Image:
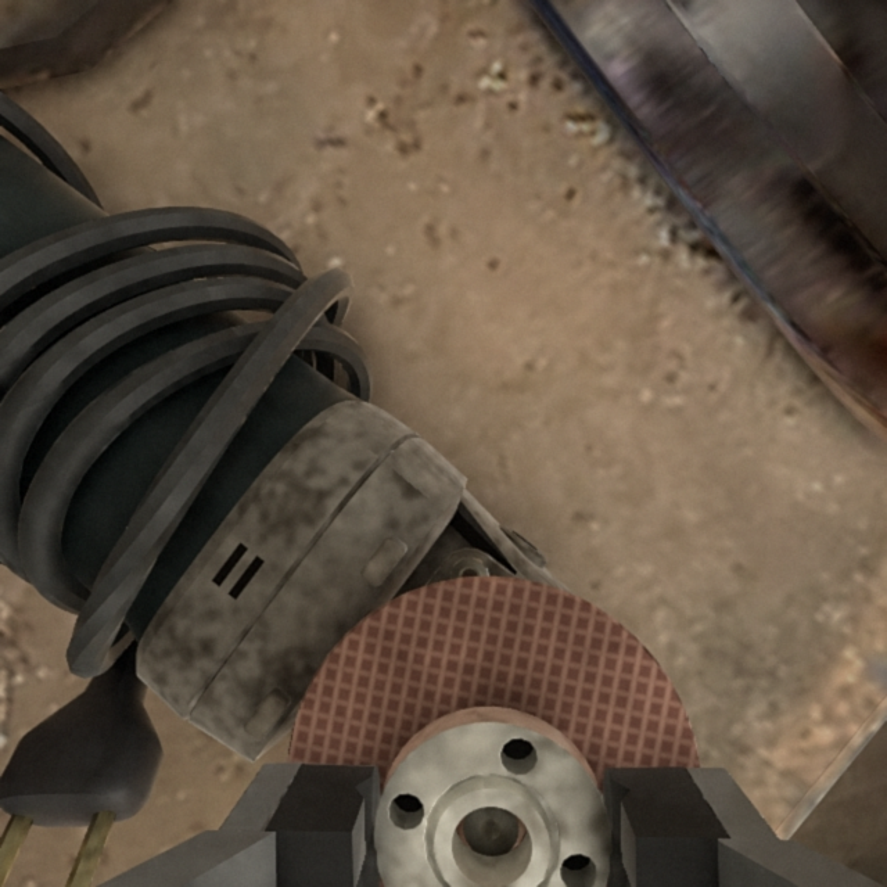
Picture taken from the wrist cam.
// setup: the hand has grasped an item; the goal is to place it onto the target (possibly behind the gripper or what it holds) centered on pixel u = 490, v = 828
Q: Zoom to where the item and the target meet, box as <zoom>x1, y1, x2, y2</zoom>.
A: <zoom>280, 507, 660, 887</zoom>
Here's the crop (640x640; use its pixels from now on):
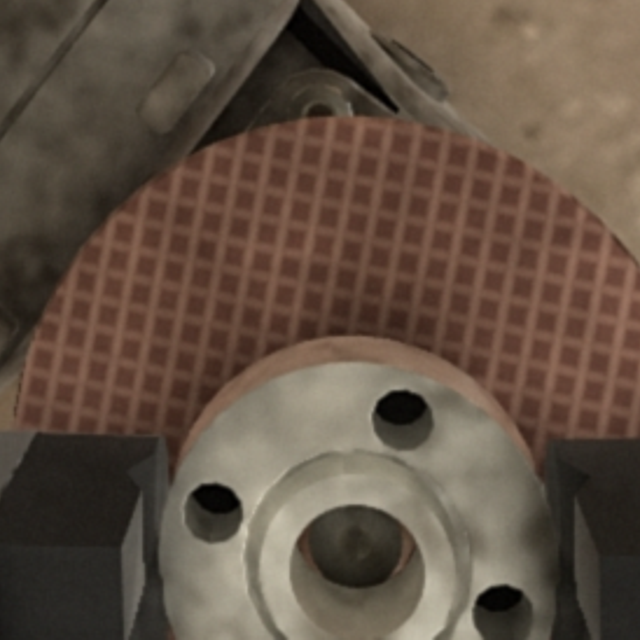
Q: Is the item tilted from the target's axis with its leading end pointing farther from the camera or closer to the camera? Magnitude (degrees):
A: 0°
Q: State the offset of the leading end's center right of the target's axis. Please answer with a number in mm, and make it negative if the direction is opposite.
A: 0
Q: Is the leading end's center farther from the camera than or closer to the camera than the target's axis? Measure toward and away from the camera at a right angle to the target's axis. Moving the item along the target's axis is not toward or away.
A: Closer
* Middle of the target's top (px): x=355, y=542
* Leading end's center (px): x=356, y=525
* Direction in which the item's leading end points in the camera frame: [0.06, 0.01, 1.00]
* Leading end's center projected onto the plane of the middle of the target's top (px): x=355, y=515
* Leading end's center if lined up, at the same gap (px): x=355, y=552
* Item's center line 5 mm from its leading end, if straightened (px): x=356, y=563
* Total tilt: 1°
